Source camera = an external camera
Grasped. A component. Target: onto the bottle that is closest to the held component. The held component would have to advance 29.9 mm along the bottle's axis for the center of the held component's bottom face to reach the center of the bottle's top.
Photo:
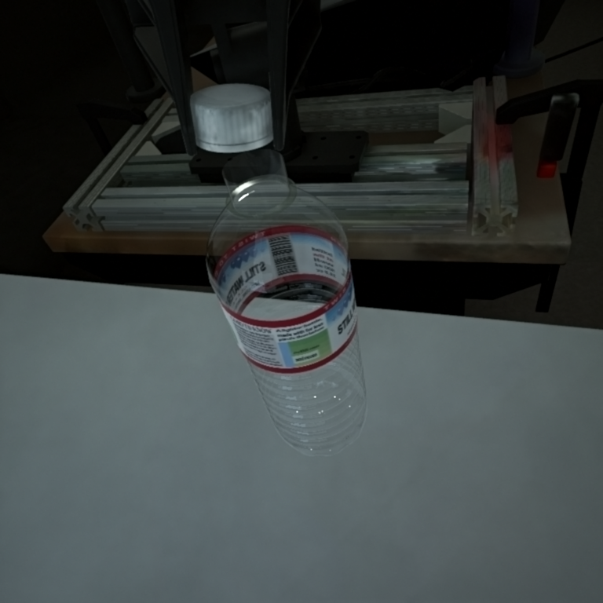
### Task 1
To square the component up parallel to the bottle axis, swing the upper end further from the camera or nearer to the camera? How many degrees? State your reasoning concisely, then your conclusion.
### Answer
Bottom at (235, 136)
10 mm back along its center line: (231, 107)
If it were straight, that would be at (227, 109)
The difference has a component of 1.2 px further from the camera
At about 1.24 px/mm, that's 1.2 / 1.24 = 1.0 mm
Its upper end leans asin(1.0 / 10) = 6° that way, so its bottom points nearer to the camera
=> 6 degrees nearer
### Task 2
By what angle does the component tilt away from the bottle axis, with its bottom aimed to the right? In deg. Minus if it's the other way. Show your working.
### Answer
Bottom at (235, 136)
10 mm back along its center line: (231, 107)
If it were straight, that would be at (227, 109)
The difference has a component of 4.8 px to the right
At about 2.93 px/mm, that's 4.8 / 2.93 = 1.6 mm
Its upper end leans asin(1.6 / 10) = 9° that way, so its bottom points to the left
=> -9
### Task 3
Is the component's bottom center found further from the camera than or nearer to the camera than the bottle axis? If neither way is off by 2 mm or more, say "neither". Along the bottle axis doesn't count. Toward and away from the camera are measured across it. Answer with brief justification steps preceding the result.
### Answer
Bottom at (235, 136), bottle at (260, 194)
Gap along the axis ≈ 29.9 mm
Pushed straight on, it lands at (255, 205)
Its miss has a component of 9.2 px nearer to the camera
Scale that way ≈ 1.38 px/mm
Offset = 9.2 / 1.38 = 6.7 mm
=> nearer
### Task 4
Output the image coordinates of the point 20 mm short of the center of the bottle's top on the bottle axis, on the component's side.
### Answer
(248, 150)
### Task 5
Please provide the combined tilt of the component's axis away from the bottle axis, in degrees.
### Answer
11
